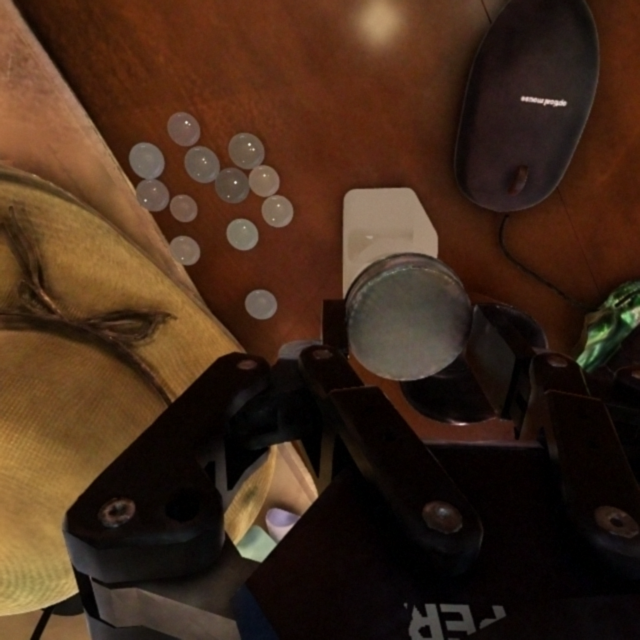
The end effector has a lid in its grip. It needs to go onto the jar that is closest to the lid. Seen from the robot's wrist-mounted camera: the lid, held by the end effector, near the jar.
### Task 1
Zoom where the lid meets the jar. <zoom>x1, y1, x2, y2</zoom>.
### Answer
<zoom>260, 130, 560, 430</zoom>
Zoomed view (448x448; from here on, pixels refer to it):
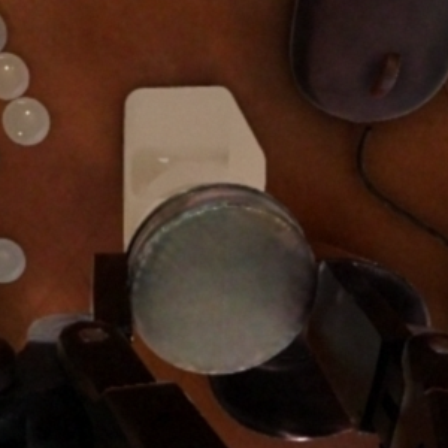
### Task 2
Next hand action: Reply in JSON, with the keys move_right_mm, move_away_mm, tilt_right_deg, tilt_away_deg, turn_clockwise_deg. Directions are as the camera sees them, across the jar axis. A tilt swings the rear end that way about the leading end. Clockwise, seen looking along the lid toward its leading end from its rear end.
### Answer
{"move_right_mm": -2.0, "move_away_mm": 8.4, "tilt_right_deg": -4, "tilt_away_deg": 2, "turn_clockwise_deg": 0}
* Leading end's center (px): [214, 272]
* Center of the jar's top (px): [200, 246]
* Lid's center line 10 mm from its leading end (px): [221, 291]
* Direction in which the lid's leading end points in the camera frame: [-0.01, -0.43, 0.90]
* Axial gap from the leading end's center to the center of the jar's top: 31.7 mm
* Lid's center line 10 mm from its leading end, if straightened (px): [219, 293]
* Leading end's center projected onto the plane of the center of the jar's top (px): [201, 218]
